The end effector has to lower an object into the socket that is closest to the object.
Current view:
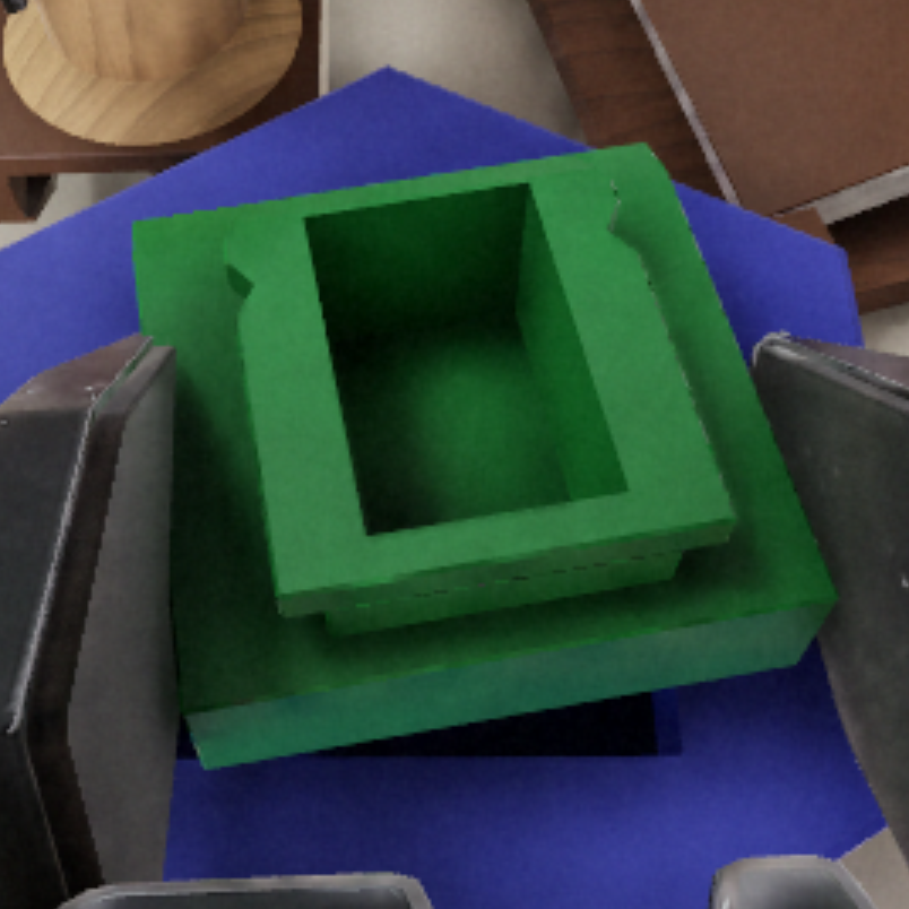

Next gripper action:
Swing the object's top 4° toward the camera, pivoting on its leading end. Turn it 10° clockwise, as seen from its top. Move the object 4.7 mm left. Then guide it straight in.
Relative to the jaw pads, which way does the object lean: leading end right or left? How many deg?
0°
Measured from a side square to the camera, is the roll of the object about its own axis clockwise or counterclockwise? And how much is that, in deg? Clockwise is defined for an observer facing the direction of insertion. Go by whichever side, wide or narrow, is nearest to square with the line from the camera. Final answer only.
Counterclockwise, 14°
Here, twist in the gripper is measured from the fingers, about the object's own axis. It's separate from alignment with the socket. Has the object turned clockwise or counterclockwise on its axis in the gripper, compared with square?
Counterclockwise
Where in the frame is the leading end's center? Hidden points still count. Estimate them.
(443, 460)
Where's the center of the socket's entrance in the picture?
(389, 494)
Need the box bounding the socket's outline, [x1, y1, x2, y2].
[106, 270, 683, 759]
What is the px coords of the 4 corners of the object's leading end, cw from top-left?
(151, 292), (631, 216), (798, 665), (203, 771)
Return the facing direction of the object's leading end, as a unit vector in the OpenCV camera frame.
[0.04, 0.54, 0.84]
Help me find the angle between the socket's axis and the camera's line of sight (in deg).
25°
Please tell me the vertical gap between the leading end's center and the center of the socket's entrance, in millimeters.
6.5 mm
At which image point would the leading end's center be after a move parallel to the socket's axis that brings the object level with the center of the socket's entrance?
(443, 493)
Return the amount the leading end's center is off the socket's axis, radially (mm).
4.7 mm
